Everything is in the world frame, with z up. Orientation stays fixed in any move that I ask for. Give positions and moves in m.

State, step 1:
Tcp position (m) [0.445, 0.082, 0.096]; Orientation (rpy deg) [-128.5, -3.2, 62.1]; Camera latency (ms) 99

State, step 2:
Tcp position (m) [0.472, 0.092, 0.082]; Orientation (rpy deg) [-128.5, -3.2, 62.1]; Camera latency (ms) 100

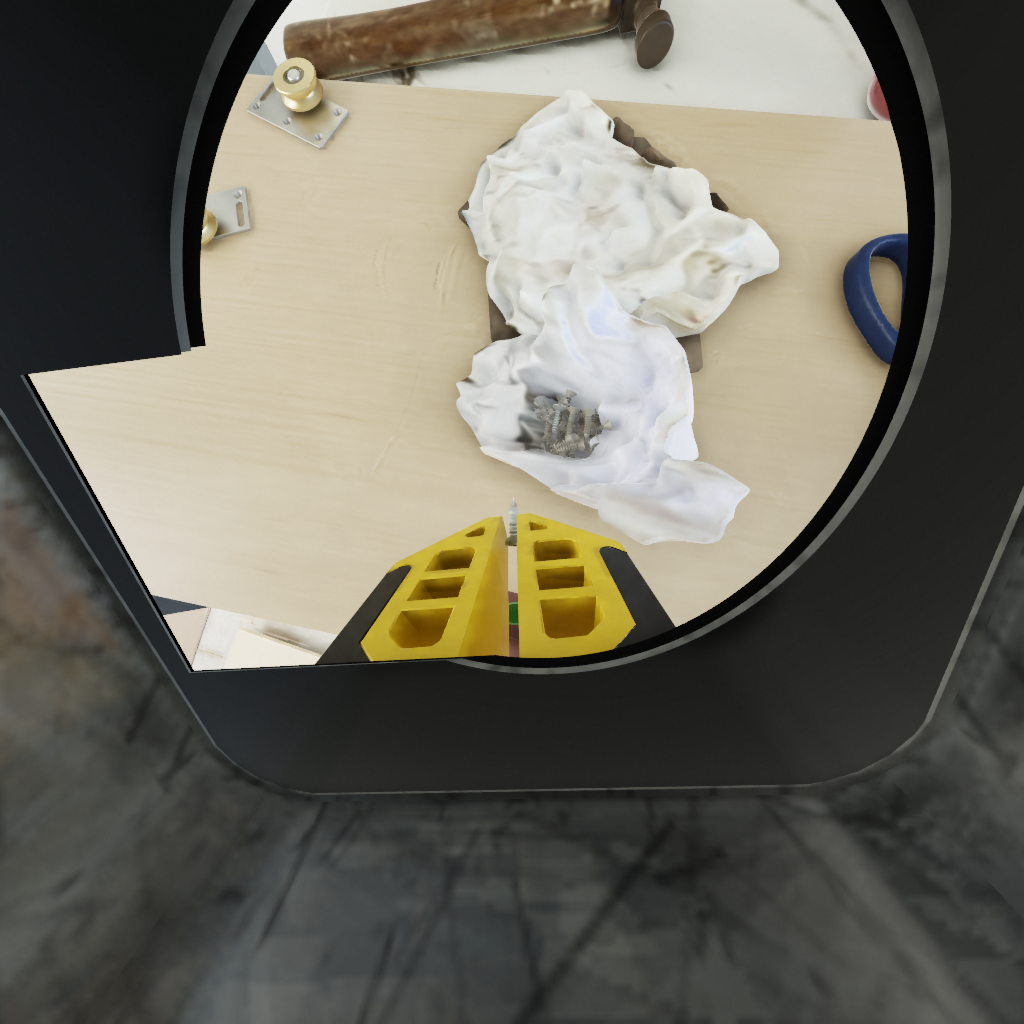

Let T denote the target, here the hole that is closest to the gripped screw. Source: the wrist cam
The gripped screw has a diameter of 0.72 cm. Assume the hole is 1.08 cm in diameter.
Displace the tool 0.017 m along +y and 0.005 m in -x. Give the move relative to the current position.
[-0.005, 0.017, 0.000]

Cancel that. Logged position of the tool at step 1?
[0.445, 0.082, 0.096]

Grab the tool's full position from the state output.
[0.472, 0.092, 0.082]

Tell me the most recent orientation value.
[-128.5, -3.2, 62.1]
